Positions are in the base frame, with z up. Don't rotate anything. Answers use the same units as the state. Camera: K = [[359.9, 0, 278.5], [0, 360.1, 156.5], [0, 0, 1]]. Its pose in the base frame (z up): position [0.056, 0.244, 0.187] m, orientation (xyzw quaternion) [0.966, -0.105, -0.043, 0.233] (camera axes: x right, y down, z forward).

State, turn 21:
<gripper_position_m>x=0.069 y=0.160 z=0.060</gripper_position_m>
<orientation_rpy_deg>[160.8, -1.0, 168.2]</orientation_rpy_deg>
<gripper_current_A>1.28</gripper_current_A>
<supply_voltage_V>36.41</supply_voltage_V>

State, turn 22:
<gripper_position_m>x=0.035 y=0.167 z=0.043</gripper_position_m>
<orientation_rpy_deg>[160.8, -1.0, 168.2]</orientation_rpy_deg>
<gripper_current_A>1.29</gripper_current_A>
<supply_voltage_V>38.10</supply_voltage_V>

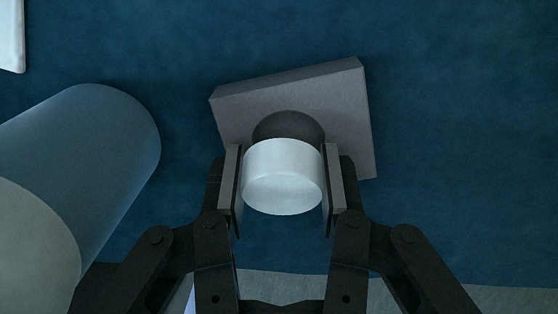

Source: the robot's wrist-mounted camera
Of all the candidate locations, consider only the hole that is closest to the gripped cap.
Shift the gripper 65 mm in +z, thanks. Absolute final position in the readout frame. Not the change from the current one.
x=0.035 y=0.167 z=0.108
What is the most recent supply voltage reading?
38.10 V
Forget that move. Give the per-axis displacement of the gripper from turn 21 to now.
x=-0.034 y=0.007 z=-0.017
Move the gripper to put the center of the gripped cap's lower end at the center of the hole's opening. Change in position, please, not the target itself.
x=0.002 y=-0.001 z=-0.019
